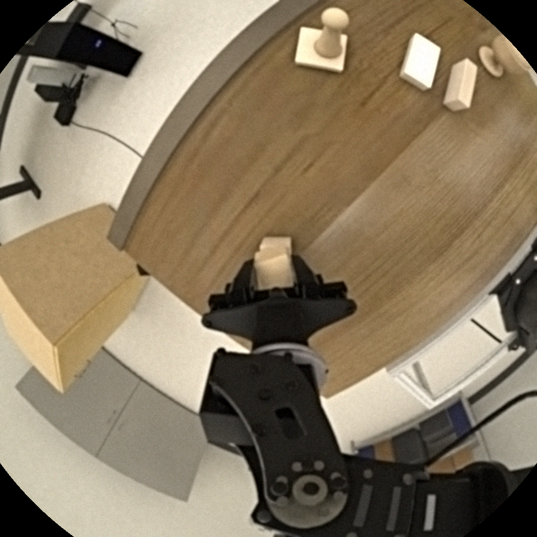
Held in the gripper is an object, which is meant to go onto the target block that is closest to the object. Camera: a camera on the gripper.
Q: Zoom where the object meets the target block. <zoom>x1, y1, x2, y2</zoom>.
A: <zoom>220, 220, 320, 320</zoom>
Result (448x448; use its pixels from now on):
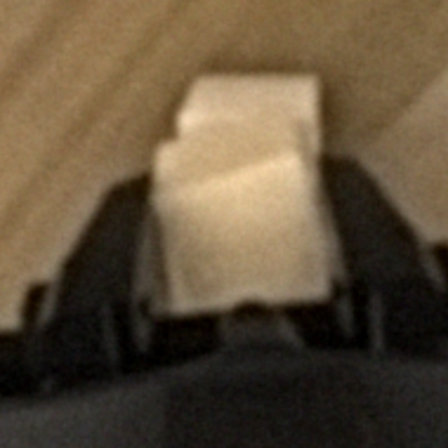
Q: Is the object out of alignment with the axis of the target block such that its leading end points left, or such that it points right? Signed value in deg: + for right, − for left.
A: -7
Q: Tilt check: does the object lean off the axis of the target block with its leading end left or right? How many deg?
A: Left, 7 deg
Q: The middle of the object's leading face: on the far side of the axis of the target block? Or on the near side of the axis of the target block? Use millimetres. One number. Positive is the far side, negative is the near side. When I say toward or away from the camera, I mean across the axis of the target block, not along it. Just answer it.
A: -0.2
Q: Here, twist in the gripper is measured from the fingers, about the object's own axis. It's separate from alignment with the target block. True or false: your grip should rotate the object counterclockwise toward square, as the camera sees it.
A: False
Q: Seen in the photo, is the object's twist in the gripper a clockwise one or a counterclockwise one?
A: It's a counterclockwise twist.
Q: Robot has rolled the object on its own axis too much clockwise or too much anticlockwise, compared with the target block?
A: anticlockwise
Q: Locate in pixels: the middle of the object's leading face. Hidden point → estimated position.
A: (244, 184)
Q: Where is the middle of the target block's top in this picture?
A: (247, 178)
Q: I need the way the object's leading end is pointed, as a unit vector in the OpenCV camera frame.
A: [0.00, -0.42, 0.91]
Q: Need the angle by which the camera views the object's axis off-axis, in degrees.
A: 23 deg
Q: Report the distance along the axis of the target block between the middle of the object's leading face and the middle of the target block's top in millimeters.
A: 4.0 mm
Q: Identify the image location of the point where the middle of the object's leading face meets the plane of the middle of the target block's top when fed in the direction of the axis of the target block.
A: (246, 177)
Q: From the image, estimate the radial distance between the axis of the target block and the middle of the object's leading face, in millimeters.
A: 0.4 mm
